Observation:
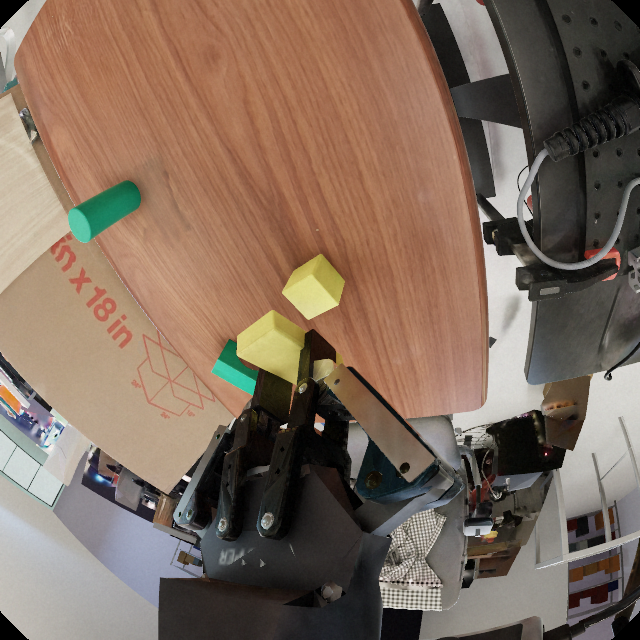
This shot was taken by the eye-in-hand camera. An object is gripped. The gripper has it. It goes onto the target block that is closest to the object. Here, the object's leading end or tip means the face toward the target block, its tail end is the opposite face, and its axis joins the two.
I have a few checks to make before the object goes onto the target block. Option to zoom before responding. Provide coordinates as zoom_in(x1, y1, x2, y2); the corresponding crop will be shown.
zoom_in(200, 190, 390, 380)
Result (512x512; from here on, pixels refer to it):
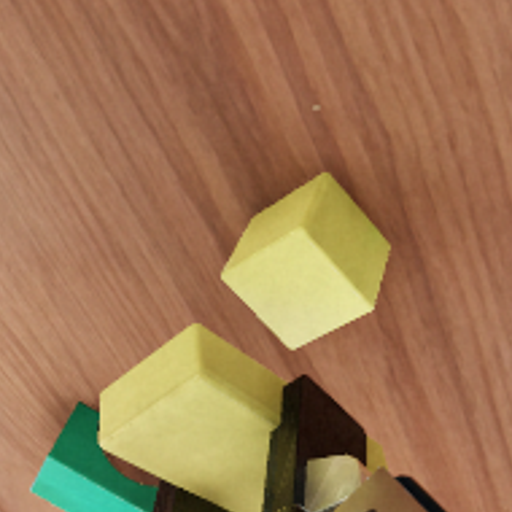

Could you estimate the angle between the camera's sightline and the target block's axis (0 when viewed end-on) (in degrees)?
39

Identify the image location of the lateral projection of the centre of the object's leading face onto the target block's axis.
(247, 411)

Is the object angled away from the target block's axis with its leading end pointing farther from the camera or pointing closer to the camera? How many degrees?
0°

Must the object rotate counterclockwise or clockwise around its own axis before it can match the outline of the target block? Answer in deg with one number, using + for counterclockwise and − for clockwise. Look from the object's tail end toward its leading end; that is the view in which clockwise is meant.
1

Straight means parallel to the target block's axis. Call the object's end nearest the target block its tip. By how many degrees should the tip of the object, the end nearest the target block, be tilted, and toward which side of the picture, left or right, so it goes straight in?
21° to the right

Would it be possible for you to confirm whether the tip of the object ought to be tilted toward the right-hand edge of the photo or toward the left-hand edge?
It ought to be tilted toward the right-hand edge.

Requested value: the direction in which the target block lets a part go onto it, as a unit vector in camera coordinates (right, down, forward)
[0.21, -0.64, 0.74]

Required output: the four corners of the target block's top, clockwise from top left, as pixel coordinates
(217, 276), (301, 225), (375, 312), (289, 354)

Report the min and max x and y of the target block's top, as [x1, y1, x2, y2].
[217, 225, 375, 354]

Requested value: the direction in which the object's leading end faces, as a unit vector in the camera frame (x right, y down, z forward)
[-0.14, -0.74, 0.66]

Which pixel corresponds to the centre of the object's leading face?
(249, 420)

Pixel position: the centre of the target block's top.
(295, 294)

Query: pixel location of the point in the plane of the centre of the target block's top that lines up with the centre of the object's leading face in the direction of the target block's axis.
(296, 302)
